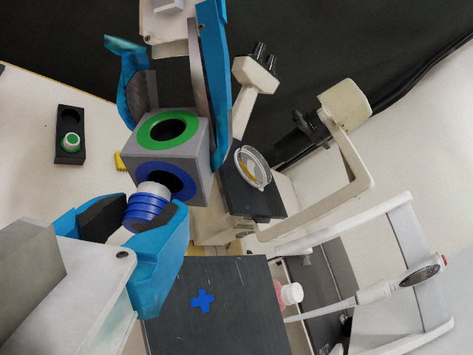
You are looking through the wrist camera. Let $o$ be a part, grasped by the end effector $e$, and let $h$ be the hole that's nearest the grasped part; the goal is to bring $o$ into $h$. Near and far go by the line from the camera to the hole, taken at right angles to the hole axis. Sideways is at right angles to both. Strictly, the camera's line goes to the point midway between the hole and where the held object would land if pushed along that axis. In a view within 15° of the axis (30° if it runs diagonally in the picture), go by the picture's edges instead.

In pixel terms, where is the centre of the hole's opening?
x=165, y=183
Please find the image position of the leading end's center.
x=154, y=190
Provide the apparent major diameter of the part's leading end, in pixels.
34
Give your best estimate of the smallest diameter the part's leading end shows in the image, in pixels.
17
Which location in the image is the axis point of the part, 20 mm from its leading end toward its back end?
x=149, y=209
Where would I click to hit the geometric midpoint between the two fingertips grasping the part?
x=150, y=212
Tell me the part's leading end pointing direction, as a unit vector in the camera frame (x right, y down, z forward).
[0.02, -0.80, 0.60]
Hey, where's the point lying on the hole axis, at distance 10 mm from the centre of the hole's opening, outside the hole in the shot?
x=161, y=192
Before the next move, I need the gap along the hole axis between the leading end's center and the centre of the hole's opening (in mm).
3.3
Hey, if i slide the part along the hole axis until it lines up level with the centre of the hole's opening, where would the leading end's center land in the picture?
x=155, y=187
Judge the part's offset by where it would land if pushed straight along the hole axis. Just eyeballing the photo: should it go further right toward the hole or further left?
It should go further right.
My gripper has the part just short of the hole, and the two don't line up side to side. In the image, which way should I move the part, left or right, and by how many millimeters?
Right, 6.9 mm
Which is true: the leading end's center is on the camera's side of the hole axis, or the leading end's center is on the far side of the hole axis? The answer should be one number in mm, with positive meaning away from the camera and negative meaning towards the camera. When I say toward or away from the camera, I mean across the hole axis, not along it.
12.3
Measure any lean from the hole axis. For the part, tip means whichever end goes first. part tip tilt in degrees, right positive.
-4.8
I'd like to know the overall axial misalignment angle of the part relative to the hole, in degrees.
4.9
